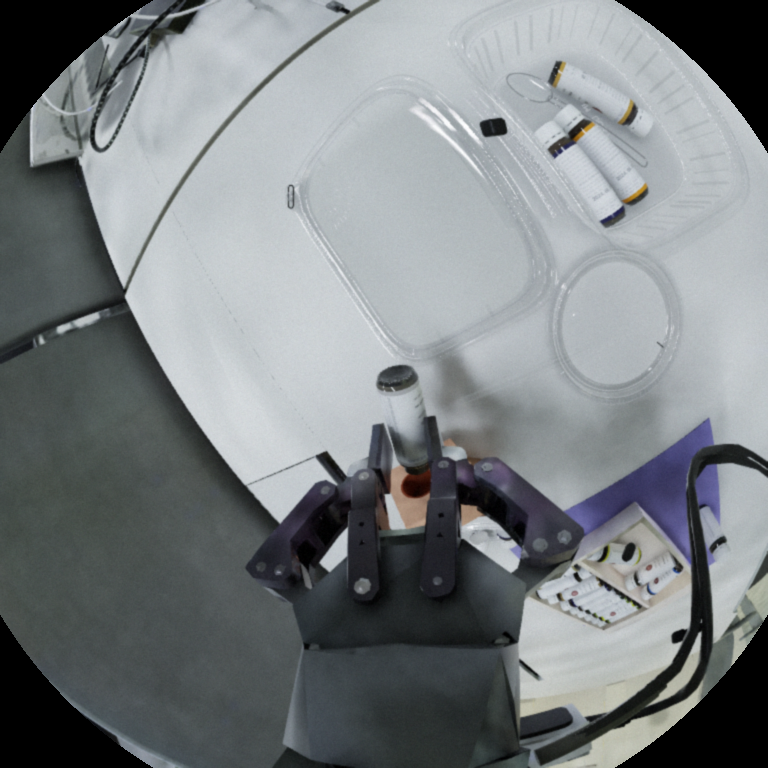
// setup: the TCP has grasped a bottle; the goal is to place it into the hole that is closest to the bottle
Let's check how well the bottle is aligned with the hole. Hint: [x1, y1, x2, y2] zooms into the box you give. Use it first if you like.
[300, 340, 520, 560]
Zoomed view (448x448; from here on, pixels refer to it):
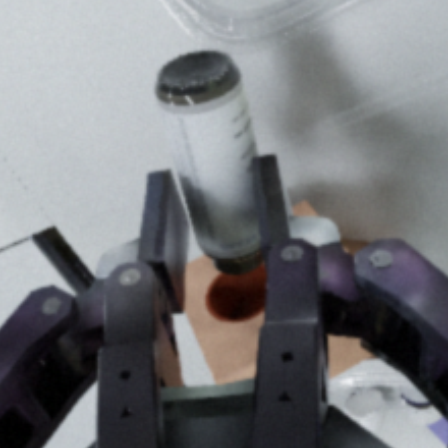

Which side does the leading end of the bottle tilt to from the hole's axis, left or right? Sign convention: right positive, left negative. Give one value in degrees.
-9

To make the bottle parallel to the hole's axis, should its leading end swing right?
Yes

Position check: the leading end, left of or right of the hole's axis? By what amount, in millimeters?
Right, 4.9 mm

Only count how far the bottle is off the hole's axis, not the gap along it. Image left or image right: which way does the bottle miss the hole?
Image right

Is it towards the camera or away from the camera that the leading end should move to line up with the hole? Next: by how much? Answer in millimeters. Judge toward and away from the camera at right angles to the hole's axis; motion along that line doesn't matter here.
Away, 8.1 mm

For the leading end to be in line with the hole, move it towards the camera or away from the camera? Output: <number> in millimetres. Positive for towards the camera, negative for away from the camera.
-8.1

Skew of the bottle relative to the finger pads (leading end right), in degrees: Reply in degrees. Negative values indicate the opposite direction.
0
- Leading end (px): (239, 254)
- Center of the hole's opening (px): (241, 291)
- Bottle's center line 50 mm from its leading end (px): (209, 129)
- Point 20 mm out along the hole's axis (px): (223, 256)
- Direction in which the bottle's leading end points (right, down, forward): [0.23, 0.85, 0.48]
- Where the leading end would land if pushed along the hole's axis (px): (261, 299)
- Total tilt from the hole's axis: 9 degrees
